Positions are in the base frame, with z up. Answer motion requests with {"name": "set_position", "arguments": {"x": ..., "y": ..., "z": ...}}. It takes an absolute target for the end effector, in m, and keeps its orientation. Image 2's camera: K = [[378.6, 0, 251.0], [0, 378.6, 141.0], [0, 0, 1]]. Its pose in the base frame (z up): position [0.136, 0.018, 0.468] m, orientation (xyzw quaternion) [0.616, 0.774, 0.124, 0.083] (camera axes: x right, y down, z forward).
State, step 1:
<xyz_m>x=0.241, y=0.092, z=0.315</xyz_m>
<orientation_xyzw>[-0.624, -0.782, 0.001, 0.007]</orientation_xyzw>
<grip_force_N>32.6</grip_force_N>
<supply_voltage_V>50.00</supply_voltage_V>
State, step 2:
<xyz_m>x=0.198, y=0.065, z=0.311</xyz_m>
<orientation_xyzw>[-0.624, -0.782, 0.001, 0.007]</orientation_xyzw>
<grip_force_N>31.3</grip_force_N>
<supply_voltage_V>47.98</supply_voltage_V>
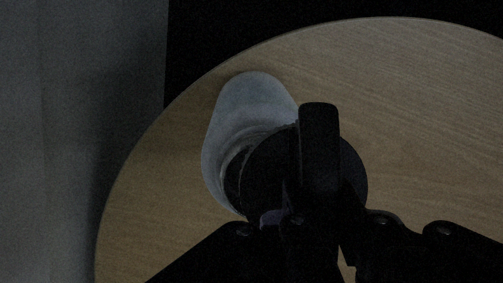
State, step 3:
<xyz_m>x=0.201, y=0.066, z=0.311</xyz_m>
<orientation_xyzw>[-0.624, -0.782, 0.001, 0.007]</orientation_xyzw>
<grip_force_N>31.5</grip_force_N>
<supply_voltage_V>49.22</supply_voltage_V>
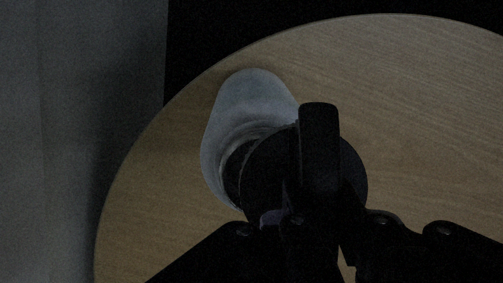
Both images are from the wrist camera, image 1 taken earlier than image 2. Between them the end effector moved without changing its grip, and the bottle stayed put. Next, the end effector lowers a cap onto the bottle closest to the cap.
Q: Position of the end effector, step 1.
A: x=0.241, y=0.092, z=0.315
